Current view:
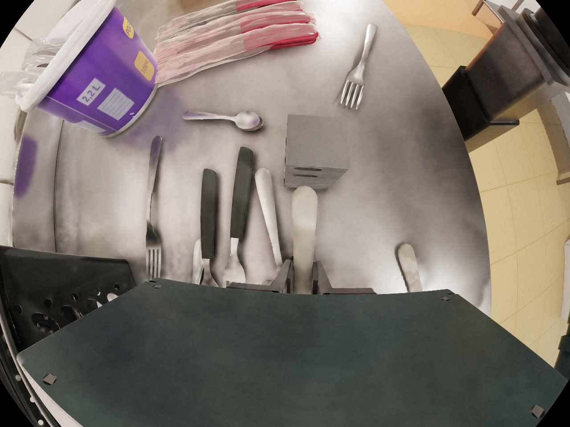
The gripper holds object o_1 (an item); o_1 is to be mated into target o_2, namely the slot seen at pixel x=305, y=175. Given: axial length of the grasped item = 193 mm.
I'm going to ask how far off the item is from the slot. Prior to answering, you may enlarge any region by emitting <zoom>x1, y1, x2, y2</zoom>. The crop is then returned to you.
<zoom>230, 130, 370, 270</zoom>
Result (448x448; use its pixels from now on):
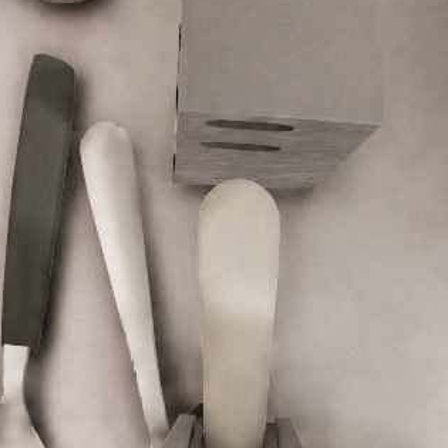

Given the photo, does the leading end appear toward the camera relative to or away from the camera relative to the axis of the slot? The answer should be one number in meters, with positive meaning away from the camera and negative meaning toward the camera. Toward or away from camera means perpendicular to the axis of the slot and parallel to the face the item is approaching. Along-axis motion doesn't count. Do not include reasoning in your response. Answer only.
-0.007

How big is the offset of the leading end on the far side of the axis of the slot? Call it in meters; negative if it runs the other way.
-0.007

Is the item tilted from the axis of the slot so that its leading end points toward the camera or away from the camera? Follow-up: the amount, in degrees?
3° toward

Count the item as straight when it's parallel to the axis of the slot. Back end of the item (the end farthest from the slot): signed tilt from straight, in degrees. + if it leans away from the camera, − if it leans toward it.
3°
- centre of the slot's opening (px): (240, 146)
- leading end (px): (240, 179)
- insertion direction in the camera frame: [0.04, -1.00, 0.09]
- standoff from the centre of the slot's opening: 0.010 m
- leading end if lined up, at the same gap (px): (239, 184)
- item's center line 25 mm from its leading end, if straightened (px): (236, 284)
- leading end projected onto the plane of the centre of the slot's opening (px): (241, 139)
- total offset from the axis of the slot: 0.007 m
